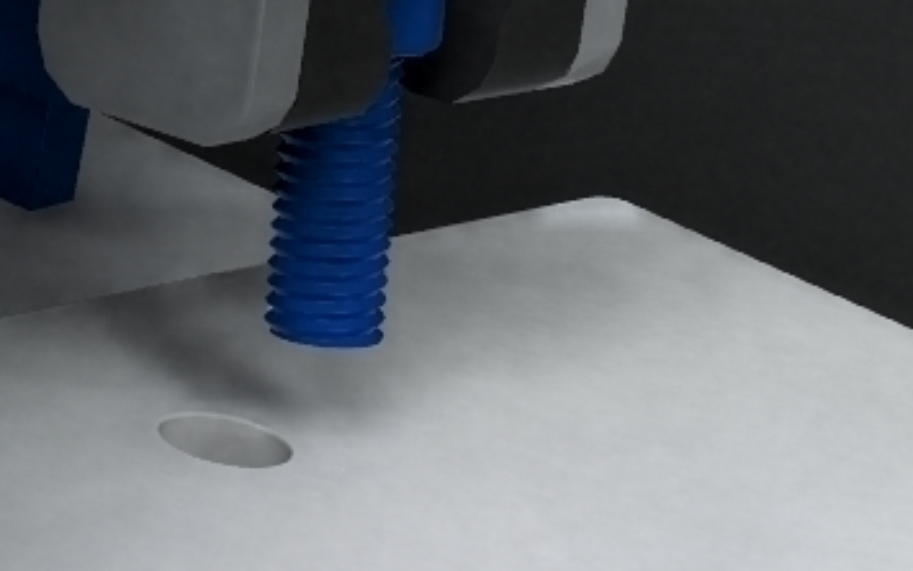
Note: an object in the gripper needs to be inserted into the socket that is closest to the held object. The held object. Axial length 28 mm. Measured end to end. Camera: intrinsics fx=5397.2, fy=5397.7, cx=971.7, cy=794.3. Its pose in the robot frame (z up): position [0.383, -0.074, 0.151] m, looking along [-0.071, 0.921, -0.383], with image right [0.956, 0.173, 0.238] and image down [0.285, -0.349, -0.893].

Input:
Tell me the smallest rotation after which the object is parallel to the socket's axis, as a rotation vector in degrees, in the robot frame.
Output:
[3, 8, 0]
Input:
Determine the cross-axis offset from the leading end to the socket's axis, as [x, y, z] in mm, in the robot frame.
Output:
[-4.5, -2.6, 0.0]
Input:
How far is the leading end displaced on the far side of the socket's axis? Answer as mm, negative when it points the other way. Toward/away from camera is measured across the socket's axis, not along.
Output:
1
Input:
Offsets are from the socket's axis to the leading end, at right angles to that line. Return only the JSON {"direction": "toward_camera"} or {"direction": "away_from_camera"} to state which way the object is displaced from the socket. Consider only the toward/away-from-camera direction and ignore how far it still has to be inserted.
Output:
{"direction": "away_from_camera"}
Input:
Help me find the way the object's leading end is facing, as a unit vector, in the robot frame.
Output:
[0.14, -0.06, -0.99]
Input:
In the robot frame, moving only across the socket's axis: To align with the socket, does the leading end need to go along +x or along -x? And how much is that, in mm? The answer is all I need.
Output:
-x, 5 mm
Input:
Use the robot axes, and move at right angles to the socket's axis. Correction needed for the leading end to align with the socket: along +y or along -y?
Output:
-y
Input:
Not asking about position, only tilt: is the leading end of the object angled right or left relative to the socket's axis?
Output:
Right
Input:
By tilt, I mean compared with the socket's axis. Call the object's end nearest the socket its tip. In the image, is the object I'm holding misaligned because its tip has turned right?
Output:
Yes
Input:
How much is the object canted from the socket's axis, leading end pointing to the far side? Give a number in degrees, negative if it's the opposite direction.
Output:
-5
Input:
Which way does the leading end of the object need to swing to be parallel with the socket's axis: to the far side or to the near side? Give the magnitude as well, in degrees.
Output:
Far side, 5 degrees
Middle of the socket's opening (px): [225, 438]
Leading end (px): [323, 333]
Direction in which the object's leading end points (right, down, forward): [-0.11, 0.94, 0.31]
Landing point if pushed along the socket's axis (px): [299, 446]
